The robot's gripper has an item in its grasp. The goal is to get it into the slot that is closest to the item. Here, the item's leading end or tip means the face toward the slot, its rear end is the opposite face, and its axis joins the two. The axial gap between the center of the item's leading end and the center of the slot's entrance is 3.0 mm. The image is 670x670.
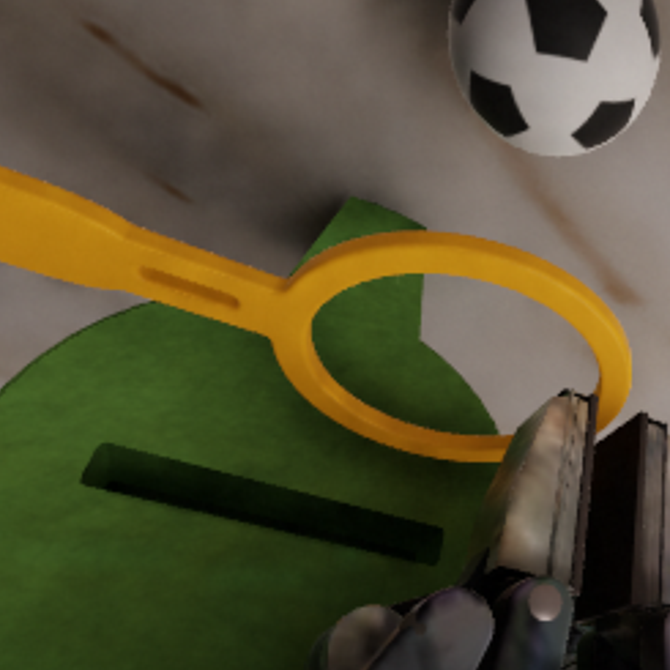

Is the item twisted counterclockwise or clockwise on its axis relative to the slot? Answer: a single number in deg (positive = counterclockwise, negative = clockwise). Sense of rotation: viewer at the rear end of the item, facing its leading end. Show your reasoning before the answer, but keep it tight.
Across its leading end, its midline runs from (362, 431) to (450, 456)
Matched to the slot, that would run from (362, 431) to (449, 457)
So it's rolled about 1° counterclockwise
Answer: 1
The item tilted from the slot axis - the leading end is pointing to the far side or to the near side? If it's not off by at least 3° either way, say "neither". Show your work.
Leading end at (407, 444)
50 mm back along its center line: (500, 307)
If it were straight, that would be at (493, 329)
The difference has a component of 22.8 px to the far side
At about 5.1 px/mm, that's 22.8 / 5.1 = 4.5 mm
Its rear end leans asin(4.5 / 50) = 5° that way, so its leading end points to the near side
Answer: Near side
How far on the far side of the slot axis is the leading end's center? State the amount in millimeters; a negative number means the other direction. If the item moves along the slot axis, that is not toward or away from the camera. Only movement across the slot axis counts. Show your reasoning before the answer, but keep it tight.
Leading end at (407, 444), slot at (281, 508)
Gap along the axis ≈ 3.0 mm
Pushed straight in, it lands at (403, 449)
Its miss has a component of 108.5 px to the far side
Scale that way ≈ 4.9 px/mm
Offset = 108.5 / 4.9 = 22.1 mm
Answer: 22.1
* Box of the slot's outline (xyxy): [76, 440, 445, 567]
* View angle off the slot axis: 17°
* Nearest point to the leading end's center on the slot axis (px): (283, 504)
